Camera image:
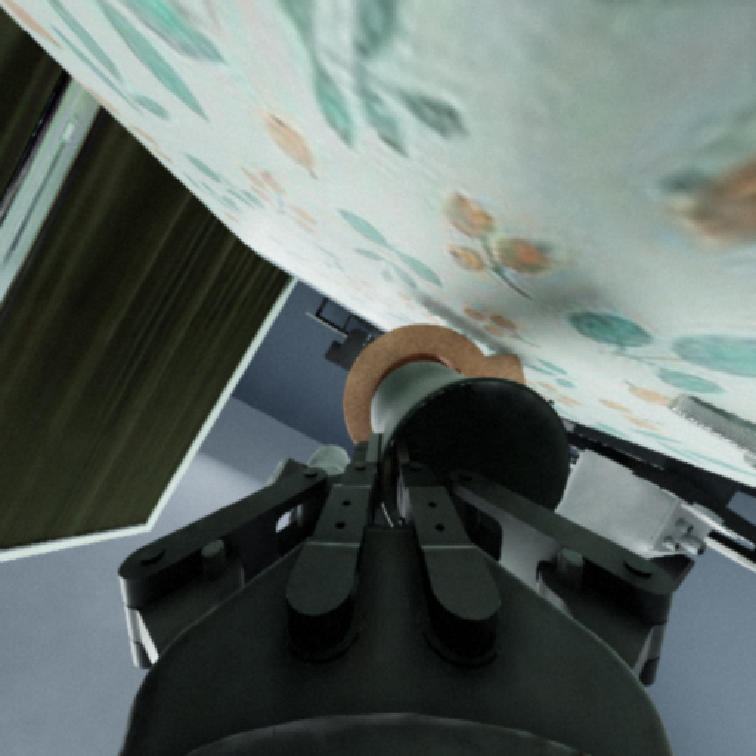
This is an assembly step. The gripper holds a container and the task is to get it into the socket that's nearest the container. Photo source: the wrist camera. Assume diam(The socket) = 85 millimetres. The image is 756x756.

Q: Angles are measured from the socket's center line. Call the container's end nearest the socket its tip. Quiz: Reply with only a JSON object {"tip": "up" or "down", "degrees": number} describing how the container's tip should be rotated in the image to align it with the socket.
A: {"tip": "down", "degrees": 4}

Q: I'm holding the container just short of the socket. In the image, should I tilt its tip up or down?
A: Down

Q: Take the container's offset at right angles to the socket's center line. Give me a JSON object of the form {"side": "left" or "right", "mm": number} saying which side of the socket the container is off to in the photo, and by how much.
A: {"side": "left", "mm": 4}

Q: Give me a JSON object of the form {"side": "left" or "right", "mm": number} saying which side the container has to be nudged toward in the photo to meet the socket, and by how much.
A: {"side": "right", "mm": 4}

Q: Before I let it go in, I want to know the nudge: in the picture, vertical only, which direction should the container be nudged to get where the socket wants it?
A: Up

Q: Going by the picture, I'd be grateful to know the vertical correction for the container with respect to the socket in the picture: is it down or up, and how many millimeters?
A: Up, 4 mm

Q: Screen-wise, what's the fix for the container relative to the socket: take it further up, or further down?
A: Take it further up on the screen.

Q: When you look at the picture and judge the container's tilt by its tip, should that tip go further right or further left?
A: The tip should go further right.

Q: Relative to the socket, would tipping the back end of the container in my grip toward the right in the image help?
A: No
